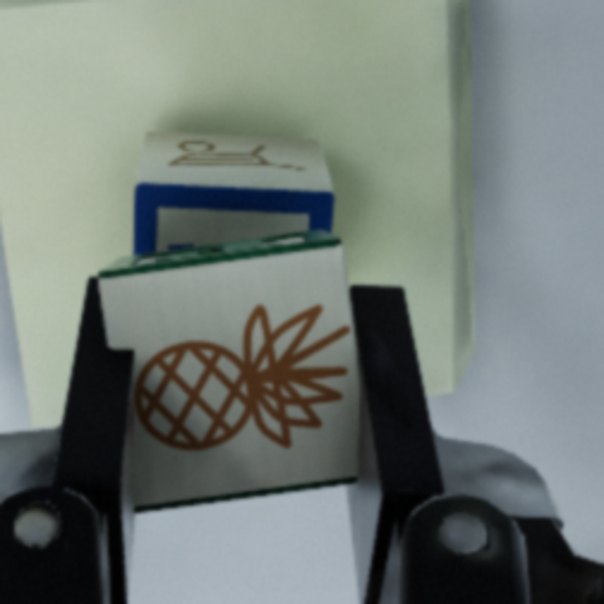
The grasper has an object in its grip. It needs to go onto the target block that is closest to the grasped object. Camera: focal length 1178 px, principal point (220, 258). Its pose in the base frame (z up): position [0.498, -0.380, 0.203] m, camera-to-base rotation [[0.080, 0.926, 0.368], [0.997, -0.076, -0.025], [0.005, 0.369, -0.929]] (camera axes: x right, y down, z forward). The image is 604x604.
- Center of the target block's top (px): (230, 281)
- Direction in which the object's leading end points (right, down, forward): [0.00, -0.06, 1.00]
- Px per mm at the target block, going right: 6.6
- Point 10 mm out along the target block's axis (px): (231, 308)
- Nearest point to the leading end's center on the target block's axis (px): (231, 308)
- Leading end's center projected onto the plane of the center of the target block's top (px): (233, 315)
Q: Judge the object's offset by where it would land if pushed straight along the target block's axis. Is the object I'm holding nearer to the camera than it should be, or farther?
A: It's farther than it should be.
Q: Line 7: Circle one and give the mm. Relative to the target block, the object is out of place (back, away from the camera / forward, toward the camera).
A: Back, away from the camera, 6 mm
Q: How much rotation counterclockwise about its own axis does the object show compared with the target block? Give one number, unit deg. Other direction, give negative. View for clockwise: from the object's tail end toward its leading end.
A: 11
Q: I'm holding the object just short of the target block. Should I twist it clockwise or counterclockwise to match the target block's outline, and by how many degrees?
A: Clockwise, 11 degrees.
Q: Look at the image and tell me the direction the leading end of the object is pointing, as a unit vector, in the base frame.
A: [0.31, -0.02, -0.95]
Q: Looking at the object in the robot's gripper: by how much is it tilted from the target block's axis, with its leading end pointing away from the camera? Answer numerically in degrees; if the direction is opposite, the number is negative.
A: 18
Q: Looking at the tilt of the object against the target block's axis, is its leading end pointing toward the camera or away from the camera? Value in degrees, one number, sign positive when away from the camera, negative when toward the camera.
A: 18
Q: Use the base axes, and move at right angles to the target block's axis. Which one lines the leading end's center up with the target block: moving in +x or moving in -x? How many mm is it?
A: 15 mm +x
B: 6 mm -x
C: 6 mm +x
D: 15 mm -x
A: B
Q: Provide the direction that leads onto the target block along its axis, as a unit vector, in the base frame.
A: [0.00, 0.00, -1.00]
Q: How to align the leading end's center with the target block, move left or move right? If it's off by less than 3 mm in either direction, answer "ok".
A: ok
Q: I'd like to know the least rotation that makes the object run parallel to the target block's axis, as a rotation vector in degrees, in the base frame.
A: [1, 18, 0]
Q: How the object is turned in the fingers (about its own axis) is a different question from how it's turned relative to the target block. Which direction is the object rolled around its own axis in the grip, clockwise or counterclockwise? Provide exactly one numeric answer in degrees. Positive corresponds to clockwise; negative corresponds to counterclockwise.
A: -9
